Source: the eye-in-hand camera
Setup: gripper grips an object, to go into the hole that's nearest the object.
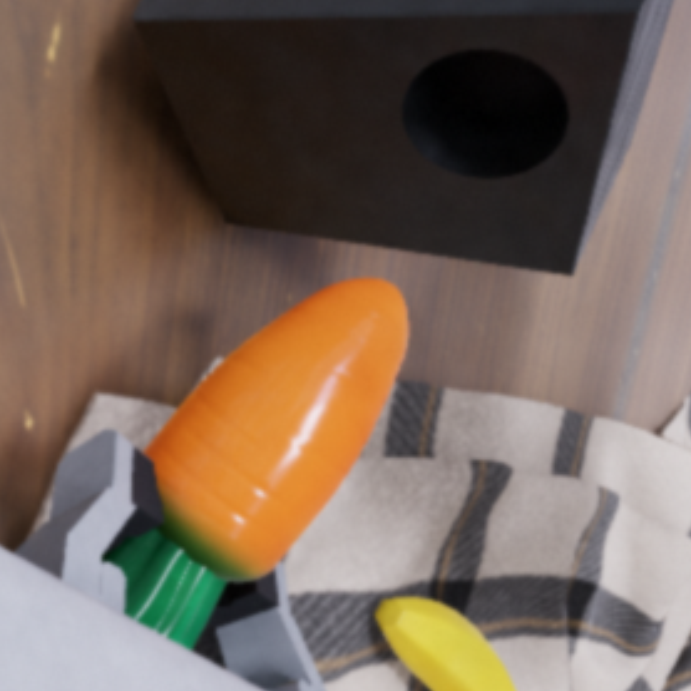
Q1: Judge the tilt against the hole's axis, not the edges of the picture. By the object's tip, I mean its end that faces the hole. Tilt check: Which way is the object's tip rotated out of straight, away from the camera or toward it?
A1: The tip is rotated 9° toward the camera.
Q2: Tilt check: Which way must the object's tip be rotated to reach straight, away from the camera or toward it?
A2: The tip must be rotated 9° away from the camera.
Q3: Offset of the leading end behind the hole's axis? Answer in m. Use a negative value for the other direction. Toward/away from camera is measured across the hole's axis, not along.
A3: 0.015
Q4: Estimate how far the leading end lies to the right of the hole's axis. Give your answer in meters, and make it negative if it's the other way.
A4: -0.002
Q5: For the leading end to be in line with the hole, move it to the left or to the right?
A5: right
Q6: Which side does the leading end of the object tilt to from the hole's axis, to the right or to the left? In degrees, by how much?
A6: 15 deg right
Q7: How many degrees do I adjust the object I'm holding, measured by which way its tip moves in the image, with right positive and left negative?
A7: -15°
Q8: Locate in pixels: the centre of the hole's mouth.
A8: (480, 120)
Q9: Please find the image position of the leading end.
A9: (392, 286)
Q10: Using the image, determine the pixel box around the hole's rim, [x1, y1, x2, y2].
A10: [402, 49, 568, 178]
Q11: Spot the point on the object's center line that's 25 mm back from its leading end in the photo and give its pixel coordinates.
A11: (315, 379)
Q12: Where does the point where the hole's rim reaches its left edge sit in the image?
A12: (404, 95)
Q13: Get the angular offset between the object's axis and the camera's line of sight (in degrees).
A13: 70
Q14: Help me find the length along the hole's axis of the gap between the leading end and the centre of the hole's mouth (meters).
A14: 0.030
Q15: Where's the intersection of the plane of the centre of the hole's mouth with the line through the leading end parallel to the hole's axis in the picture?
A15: (447, 168)
